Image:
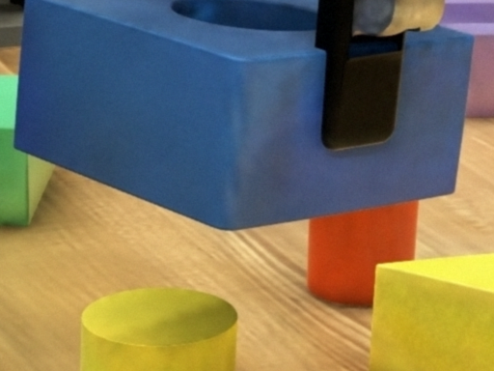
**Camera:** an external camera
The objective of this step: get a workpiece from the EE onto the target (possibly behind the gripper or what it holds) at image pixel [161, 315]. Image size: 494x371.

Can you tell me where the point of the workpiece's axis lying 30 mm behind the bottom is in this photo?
[249, 47]
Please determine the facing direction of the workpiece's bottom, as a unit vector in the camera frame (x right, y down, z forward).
[-0.11, 0.96, 0.25]
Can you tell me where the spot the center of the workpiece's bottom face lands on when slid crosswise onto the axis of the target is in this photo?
[160, 167]
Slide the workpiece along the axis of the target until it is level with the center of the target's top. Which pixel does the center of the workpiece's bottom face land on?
[236, 318]
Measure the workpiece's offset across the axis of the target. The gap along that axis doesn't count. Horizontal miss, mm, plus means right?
18.1 mm
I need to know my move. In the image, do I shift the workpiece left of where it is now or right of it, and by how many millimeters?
Left of it, 18.1 mm
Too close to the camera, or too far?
Too close.
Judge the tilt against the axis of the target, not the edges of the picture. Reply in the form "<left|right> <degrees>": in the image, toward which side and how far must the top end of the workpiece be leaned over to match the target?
left 5
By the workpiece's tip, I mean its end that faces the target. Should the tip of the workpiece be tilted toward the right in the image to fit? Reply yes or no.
yes
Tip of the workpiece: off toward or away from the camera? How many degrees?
Toward, 3°
